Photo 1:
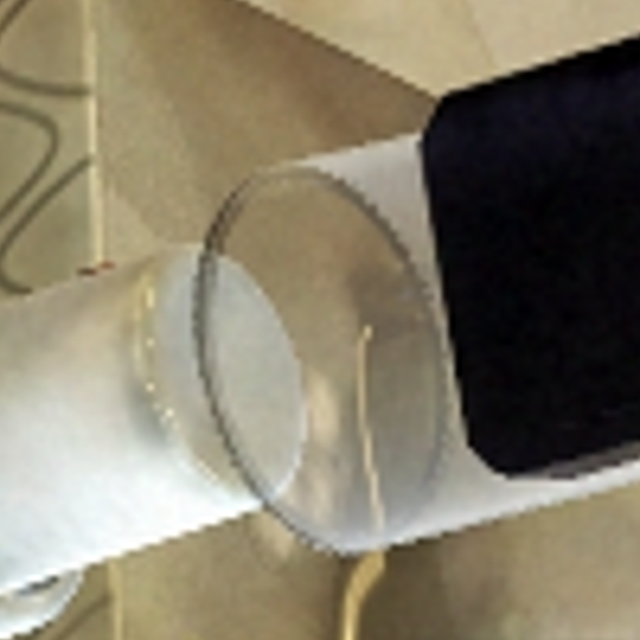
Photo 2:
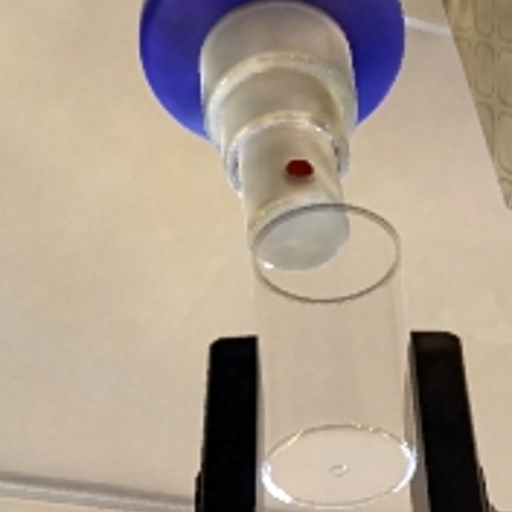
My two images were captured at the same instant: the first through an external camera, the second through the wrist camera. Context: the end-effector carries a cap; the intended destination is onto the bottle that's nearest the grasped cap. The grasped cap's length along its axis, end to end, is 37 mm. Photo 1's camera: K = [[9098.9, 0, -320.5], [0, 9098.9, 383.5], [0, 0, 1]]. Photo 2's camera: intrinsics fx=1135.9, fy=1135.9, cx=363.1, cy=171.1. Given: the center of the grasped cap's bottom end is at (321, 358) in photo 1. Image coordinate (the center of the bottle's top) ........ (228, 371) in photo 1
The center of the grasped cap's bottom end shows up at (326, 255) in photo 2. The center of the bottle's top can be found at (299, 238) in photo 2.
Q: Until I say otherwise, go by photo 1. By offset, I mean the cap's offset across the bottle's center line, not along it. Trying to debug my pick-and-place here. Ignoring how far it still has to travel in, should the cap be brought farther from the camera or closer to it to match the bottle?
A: Closer
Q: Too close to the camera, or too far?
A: Too far.
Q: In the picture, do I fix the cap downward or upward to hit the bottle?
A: Fix it upward in the picture.
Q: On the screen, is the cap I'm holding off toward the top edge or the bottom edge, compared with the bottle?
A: bottom
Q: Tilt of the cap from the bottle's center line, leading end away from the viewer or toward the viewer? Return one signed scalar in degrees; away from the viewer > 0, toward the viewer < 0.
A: 5
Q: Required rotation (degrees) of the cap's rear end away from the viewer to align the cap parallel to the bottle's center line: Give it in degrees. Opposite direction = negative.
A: 5
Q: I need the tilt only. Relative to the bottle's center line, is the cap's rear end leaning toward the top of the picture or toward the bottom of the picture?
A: Down
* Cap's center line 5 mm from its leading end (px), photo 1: (387, 342)
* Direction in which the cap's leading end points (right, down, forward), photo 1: [-0.73, 0.19, 0.66]
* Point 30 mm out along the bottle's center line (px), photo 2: (317, 389)
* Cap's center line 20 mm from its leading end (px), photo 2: (332, 363)
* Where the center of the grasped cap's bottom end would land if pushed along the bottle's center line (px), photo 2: (323, 237)
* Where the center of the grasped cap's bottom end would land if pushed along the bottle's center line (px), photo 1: (268, 377)
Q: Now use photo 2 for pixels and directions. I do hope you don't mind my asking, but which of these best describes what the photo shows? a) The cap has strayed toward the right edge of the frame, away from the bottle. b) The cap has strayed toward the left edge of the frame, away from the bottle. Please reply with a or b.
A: a
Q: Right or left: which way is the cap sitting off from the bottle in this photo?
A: right
